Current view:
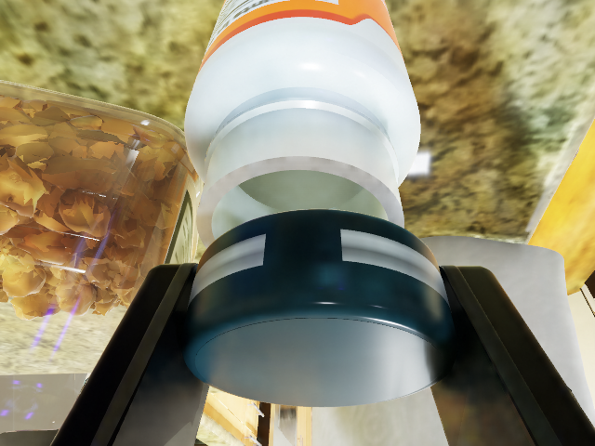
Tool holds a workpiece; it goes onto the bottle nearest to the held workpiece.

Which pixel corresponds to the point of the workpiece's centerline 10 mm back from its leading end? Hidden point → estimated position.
(316,345)
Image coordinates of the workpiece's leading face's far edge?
(314,336)
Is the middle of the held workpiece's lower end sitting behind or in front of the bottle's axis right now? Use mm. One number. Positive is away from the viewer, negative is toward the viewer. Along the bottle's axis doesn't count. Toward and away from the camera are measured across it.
2
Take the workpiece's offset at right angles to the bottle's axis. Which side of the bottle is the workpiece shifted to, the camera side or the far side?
The far side, 2 mm.
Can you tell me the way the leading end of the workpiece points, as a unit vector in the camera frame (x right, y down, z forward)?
[0.02, -0.76, 0.65]
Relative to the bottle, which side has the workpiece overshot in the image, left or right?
Right
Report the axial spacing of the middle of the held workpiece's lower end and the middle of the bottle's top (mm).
9 mm
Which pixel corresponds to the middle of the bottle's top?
(299,235)
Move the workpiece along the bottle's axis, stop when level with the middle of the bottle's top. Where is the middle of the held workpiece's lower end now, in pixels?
(315,241)
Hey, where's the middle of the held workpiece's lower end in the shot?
(316,286)
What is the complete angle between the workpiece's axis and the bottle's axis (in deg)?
0°
